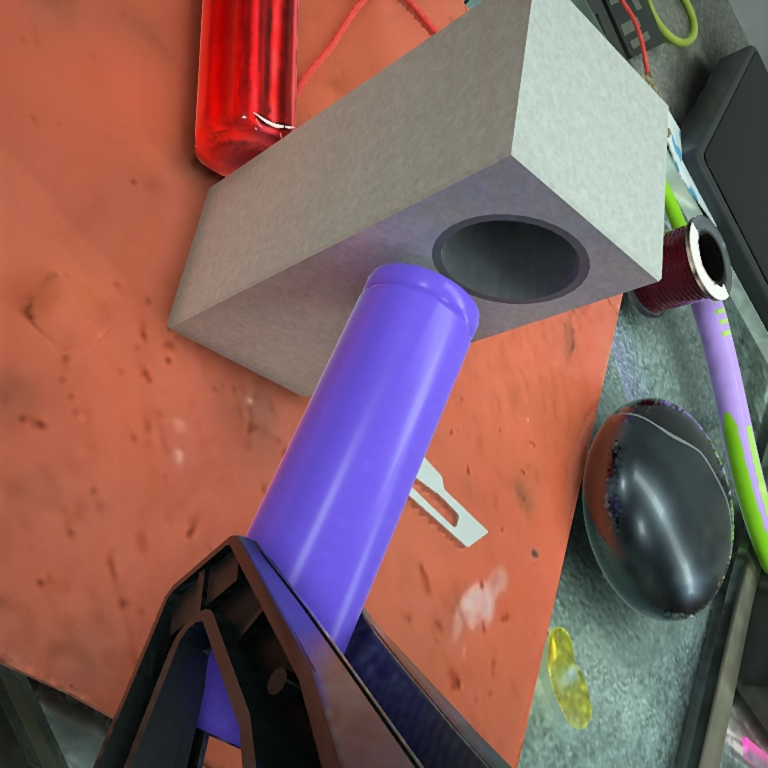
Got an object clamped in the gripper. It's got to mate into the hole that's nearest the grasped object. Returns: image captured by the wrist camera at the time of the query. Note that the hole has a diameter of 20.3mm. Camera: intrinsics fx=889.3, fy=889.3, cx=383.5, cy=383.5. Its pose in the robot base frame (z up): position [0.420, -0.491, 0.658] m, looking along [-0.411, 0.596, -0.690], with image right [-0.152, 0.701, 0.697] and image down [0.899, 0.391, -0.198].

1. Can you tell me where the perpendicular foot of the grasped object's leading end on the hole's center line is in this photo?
x=506, y=287

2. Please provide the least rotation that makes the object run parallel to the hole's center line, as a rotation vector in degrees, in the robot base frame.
[0, -10, 8]

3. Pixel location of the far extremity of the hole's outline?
x=501, y=298

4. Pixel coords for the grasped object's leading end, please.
x=425, y=295

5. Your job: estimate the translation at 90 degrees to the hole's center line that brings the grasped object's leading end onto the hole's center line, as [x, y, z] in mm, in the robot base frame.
[0.1, 4.3, 12.0]

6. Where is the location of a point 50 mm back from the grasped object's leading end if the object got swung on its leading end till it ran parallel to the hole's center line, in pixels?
x=368, y=628

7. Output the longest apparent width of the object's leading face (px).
119 px

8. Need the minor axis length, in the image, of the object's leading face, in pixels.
57 px

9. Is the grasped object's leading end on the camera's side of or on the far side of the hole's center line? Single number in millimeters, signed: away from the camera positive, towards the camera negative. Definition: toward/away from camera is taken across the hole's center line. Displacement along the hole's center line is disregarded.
5.4

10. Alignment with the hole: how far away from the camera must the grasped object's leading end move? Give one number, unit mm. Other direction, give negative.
-5.4

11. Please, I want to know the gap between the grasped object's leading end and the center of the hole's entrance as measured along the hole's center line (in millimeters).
4.3 mm

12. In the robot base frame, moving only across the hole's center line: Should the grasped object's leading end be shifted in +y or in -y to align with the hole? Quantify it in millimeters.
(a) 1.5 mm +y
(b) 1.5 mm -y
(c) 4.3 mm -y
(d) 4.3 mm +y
d

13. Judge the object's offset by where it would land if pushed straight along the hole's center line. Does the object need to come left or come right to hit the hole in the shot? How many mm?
Right, 11.6 mm

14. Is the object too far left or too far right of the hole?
left

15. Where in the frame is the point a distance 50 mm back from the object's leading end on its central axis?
x=288, y=606

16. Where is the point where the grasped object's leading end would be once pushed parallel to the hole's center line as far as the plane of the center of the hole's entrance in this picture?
x=430, y=271

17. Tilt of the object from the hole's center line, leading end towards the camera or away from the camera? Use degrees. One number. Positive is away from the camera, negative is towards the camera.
-1

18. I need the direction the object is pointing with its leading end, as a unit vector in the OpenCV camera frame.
[0.38, -0.85, 0.38]

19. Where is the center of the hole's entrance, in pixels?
x=509, y=262

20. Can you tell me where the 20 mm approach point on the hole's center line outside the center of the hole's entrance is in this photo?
x=494, y=383

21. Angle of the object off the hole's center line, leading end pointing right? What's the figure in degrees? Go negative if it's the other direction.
12

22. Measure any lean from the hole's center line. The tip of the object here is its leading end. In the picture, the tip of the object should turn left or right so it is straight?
left
